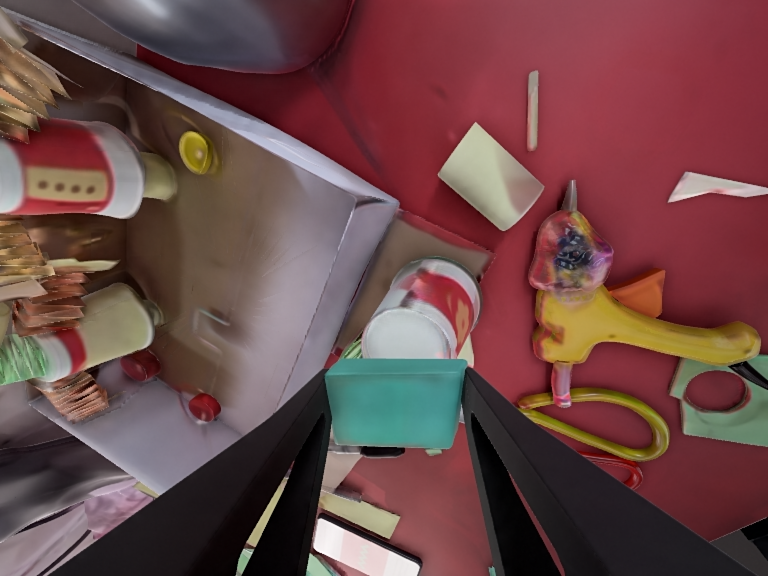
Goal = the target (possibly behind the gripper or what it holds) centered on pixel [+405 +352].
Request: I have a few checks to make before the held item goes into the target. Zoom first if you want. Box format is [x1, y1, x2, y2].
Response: [250, 190, 600, 540]
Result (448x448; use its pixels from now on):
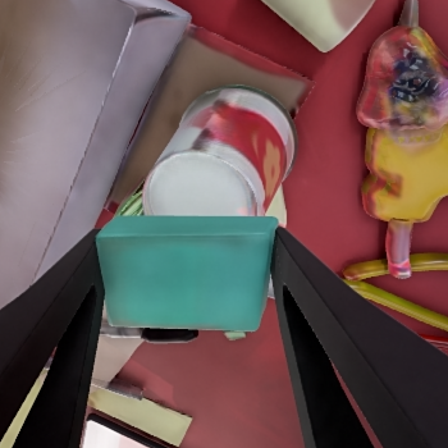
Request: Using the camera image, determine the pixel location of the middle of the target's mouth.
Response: (199, 208)
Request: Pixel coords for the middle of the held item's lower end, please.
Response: (193, 264)
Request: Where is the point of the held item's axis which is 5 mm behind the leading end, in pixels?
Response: (193, 279)
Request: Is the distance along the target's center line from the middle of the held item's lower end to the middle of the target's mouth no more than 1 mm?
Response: No
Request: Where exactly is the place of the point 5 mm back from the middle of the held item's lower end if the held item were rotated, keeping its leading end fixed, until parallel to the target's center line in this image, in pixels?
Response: (189, 276)
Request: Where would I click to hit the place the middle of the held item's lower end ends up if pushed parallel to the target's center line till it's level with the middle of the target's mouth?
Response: (219, 187)
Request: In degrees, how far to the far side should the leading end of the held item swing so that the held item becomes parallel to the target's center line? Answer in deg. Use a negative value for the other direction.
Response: 5
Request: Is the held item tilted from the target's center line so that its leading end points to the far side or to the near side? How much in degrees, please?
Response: 5 degrees to the near side
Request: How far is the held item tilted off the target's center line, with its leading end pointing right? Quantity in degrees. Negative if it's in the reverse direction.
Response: -16
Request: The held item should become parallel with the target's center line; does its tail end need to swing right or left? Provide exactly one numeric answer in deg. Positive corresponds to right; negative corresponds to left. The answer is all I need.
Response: -16
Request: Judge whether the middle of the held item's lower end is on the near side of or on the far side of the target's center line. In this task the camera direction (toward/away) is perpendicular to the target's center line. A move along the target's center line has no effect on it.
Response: Near side
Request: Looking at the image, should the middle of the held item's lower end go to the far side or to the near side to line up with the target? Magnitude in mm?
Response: 13.4 mm to the far side
